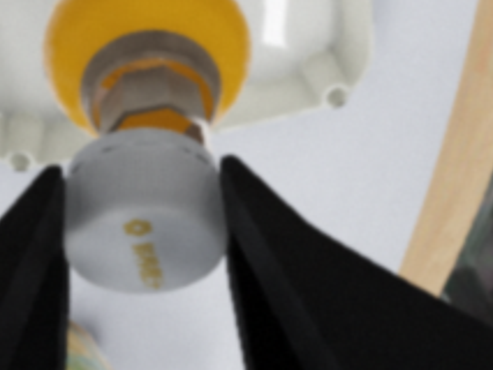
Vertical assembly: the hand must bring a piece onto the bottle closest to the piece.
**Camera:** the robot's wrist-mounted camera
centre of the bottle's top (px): (157, 150)
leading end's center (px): (142, 180)
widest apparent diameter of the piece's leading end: 153 px
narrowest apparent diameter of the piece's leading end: 98 px
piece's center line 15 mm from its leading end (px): (145, 239)
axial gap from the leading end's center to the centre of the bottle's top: 12 mm
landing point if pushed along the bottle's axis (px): (139, 144)
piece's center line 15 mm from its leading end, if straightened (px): (145, 233)
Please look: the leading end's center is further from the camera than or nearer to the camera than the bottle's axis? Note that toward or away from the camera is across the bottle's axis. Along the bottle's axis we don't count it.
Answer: nearer
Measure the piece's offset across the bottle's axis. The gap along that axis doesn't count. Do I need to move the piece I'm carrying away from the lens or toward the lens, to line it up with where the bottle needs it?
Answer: I need to move it away from the lens.
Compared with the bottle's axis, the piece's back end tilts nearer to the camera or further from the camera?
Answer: further
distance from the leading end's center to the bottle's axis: 4 mm
